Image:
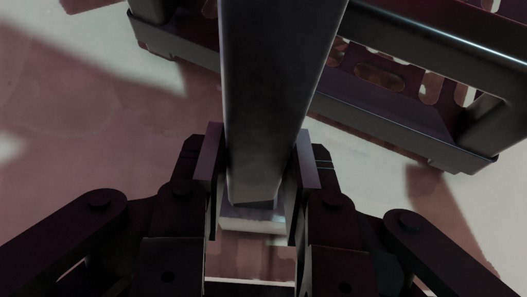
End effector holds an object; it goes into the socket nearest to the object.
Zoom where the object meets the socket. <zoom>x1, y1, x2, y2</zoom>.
<zoom>170, 80, 320, 230</zoom>
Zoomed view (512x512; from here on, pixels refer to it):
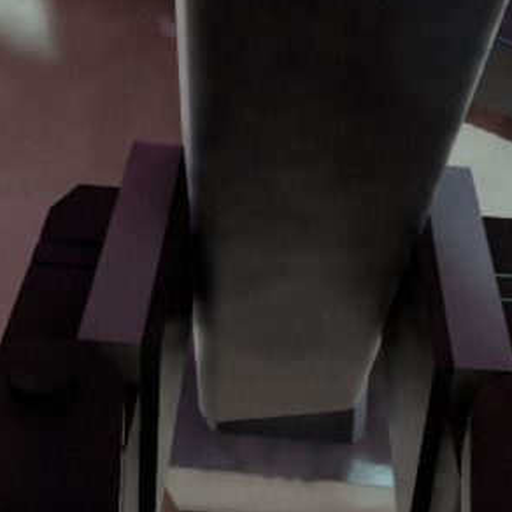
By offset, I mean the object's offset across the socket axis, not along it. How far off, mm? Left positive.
2.5 mm
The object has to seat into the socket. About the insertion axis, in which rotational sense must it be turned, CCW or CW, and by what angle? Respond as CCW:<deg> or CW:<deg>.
CW:11
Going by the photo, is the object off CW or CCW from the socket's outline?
It's off 11° CCW.
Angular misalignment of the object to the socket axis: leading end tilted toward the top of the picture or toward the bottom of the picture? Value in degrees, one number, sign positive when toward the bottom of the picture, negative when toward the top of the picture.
4
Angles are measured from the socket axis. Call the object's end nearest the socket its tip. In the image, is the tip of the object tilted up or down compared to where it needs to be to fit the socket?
down
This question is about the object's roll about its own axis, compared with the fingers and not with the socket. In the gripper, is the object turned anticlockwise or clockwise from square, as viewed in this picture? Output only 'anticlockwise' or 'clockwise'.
anticlockwise
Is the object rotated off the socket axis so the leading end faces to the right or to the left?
left
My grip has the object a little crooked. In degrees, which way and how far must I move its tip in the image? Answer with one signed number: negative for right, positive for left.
-2°
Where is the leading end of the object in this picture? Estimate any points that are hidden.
(273, 339)
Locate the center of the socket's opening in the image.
(290, 359)
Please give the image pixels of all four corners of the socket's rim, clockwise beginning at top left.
(220, 277), (374, 291), (363, 445), (203, 431)
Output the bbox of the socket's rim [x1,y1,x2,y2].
[203, 277, 374, 445]
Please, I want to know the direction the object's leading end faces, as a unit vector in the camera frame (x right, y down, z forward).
[-0.07, 0.38, 0.92]
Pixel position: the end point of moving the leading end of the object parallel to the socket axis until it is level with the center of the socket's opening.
(273, 357)
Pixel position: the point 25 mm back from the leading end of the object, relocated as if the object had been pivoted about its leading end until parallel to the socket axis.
(275, 288)
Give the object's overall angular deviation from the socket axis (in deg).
5°
